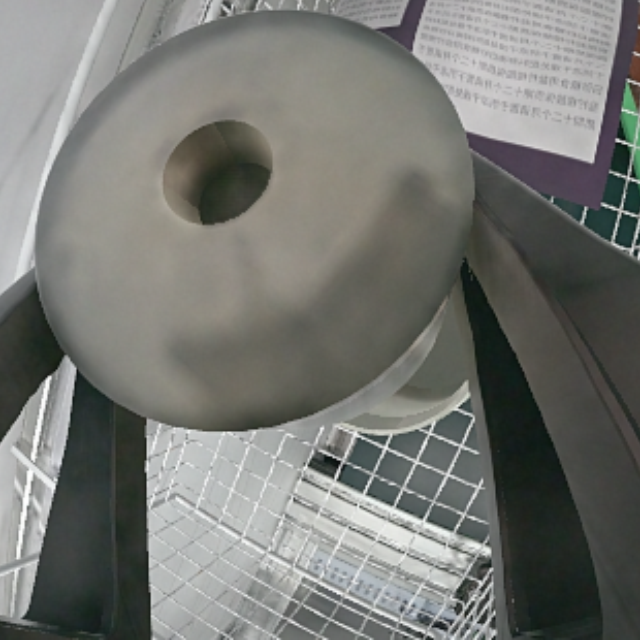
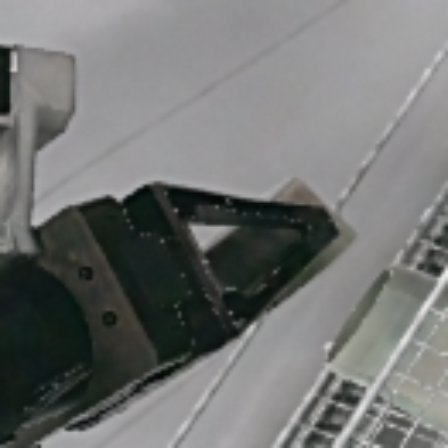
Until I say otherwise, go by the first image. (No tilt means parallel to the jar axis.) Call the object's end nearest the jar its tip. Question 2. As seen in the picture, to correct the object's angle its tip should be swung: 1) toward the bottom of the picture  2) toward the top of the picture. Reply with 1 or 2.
2
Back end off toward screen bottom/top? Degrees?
Toward screen top, 14°
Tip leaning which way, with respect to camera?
Away from the camera.
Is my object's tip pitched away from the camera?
Yes.
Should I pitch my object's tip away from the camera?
No.
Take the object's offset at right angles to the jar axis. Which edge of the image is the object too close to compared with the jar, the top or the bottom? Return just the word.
top
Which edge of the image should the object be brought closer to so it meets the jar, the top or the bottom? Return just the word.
bottom
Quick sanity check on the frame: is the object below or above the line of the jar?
Above
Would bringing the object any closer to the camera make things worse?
No
